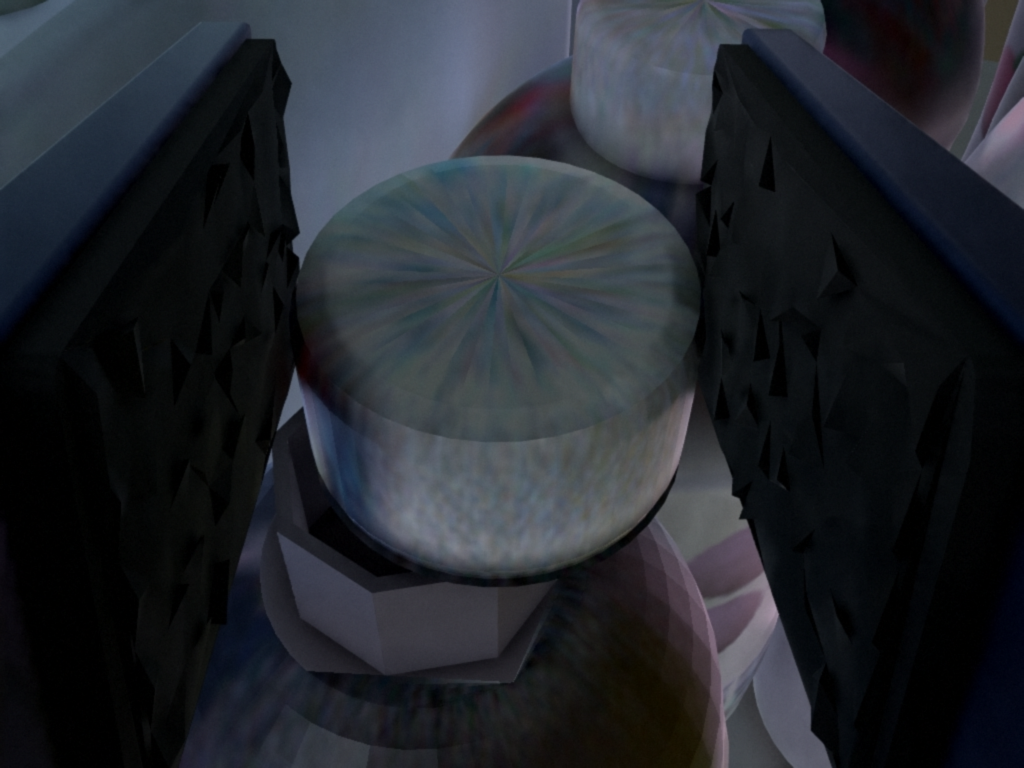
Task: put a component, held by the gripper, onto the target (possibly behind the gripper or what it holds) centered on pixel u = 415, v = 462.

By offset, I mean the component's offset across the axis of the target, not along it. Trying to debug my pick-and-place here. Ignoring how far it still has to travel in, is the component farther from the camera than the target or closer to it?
Farther
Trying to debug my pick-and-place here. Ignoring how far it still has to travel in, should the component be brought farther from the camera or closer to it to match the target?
Closer
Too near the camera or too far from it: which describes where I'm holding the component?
Too far from it.
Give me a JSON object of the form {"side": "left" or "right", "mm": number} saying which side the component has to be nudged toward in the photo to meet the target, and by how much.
{"side": "left", "mm": 7}
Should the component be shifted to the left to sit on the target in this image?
Yes
